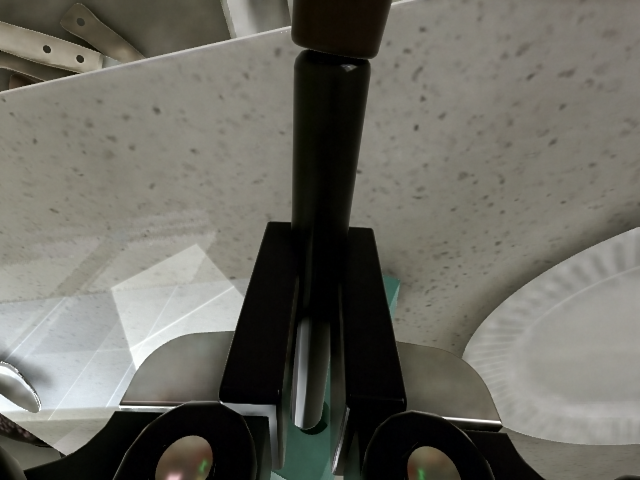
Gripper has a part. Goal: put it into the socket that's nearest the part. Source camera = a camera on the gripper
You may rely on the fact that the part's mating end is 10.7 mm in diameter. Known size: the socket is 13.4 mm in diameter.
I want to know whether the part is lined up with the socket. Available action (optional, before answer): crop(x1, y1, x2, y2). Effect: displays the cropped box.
crop(220, 320, 380, 480)
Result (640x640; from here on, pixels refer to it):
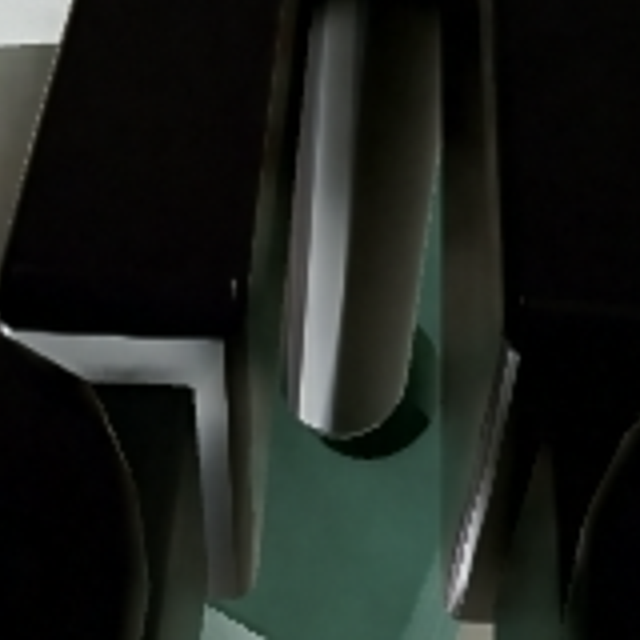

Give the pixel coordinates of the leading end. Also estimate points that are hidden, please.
[340, 375]

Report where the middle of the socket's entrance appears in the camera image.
[369, 379]

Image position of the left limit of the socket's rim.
[295, 387]

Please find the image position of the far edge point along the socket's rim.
[363, 307]

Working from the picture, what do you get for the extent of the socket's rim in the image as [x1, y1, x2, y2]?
[296, 307, 442, 459]

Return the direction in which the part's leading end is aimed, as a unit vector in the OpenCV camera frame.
[-0.06, 0.80, 0.60]

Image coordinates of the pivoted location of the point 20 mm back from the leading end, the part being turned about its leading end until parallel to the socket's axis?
[330, 240]

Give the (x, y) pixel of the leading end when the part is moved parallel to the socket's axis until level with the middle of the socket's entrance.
[346, 452]

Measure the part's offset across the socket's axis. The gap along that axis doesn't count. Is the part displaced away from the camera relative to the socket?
No

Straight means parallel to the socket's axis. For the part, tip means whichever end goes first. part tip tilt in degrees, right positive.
-4

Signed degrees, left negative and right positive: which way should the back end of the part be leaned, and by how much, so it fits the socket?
-4°

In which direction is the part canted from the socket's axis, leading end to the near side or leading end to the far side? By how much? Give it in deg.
1° to the far side

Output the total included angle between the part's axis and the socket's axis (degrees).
4
